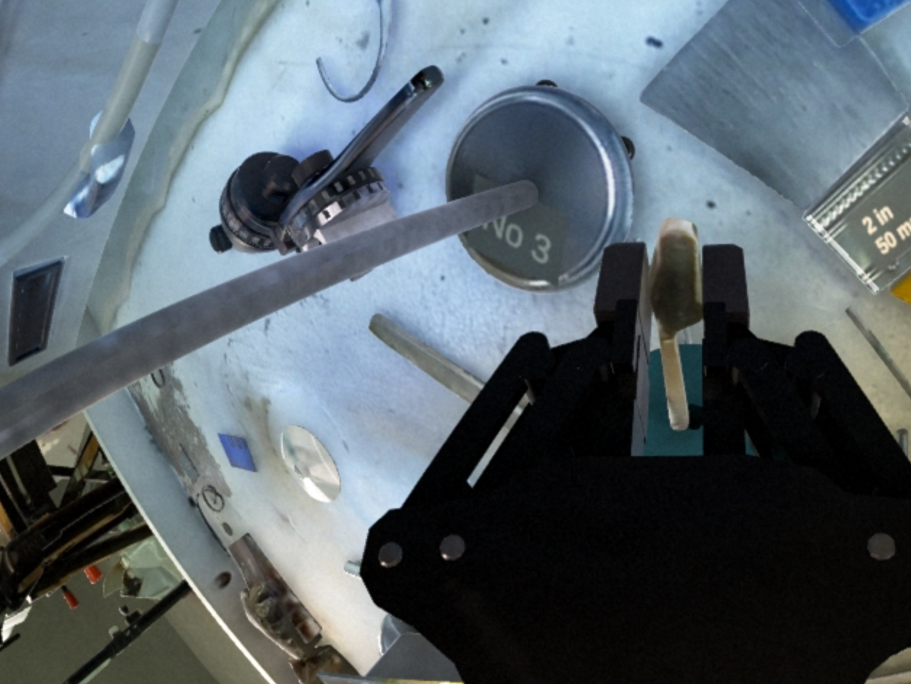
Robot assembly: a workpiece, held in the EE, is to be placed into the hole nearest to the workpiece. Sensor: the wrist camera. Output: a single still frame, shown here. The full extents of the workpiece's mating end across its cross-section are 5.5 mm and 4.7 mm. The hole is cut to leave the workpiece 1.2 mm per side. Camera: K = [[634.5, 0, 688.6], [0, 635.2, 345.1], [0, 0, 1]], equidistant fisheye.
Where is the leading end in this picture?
[680, 423]
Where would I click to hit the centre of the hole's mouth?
[690, 416]
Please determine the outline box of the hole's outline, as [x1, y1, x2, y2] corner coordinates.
[673, 401, 707, 431]
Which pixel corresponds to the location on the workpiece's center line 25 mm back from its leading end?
[672, 363]
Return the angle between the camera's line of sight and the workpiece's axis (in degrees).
34
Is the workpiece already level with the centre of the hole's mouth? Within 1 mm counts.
Yes
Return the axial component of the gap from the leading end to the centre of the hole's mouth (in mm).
0
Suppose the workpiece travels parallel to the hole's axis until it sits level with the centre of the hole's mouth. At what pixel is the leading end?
[680, 423]
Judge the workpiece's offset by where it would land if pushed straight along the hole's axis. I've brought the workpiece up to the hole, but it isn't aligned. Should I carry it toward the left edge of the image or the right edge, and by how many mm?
The right edge, 3 mm
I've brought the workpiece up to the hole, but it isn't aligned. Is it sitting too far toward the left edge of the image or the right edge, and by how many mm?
The left edge, 3 mm
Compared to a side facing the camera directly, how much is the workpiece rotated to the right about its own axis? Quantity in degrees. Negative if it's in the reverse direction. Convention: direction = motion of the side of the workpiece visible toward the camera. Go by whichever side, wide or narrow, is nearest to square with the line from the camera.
-6
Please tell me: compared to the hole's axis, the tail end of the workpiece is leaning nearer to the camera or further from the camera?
Further
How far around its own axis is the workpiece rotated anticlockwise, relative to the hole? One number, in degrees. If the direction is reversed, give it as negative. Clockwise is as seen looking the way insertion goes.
18
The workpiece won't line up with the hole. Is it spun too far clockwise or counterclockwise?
It's spun 18° too far counterclockwise.
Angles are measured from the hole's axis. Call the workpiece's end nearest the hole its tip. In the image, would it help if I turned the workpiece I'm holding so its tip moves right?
No
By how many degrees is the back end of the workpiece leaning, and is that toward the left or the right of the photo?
4°, toward the left.
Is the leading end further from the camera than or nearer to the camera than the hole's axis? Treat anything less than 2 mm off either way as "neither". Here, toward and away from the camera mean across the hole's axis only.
Nearer
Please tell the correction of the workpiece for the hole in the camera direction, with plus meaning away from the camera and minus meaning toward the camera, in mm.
+2 mm
